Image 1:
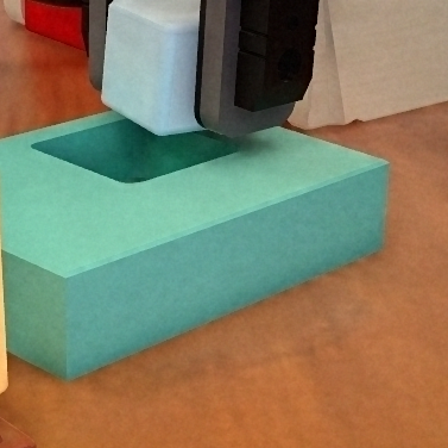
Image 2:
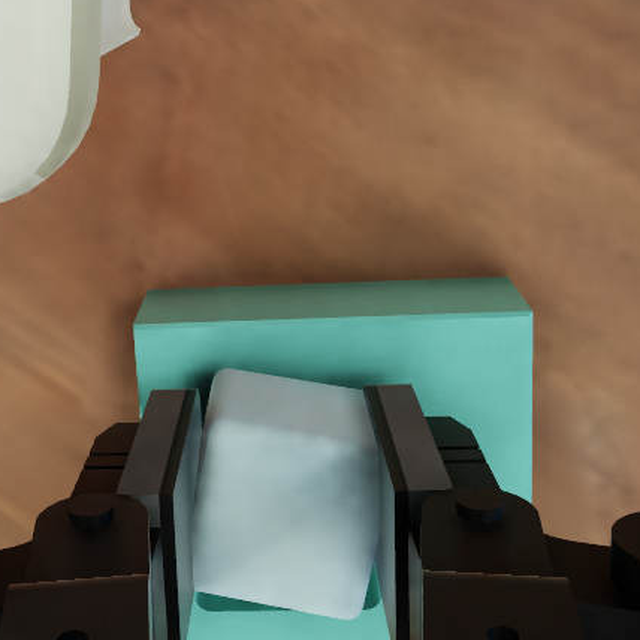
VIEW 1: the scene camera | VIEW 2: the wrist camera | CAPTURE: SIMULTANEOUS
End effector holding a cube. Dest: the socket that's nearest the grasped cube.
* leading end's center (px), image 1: (183, 113)
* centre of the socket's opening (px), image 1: (135, 147)
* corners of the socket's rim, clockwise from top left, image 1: (24, 145), (140, 114), (245, 149), (129, 185)
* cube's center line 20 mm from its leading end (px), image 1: (187, 15)
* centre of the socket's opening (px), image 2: (284, 521)
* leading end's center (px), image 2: (281, 454)
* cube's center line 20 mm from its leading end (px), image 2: (282, 520)
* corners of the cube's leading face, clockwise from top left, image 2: (217, 357), (383, 391), (344, 551), (183, 517)
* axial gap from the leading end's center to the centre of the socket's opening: 0.004 m
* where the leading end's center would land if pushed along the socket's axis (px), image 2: (281, 442)
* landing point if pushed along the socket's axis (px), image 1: (183, 134)
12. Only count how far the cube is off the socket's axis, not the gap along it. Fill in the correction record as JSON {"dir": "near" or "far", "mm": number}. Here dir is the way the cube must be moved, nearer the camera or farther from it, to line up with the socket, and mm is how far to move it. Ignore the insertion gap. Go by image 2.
{"dir": "far", "mm": 13}
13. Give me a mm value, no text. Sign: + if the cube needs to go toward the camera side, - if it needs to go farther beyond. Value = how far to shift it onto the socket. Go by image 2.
-13
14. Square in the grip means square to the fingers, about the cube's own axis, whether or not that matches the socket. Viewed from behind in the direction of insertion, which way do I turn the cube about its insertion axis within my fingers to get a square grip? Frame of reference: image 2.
Anticlockwise
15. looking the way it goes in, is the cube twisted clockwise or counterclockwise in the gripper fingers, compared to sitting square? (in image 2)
clockwise
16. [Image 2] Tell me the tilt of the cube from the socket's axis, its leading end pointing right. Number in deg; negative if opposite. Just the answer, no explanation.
0
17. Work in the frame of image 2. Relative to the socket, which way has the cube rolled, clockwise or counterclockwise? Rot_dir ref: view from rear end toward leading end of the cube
clockwise
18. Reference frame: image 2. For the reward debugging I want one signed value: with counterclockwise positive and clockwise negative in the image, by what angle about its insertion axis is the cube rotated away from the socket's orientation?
-14°
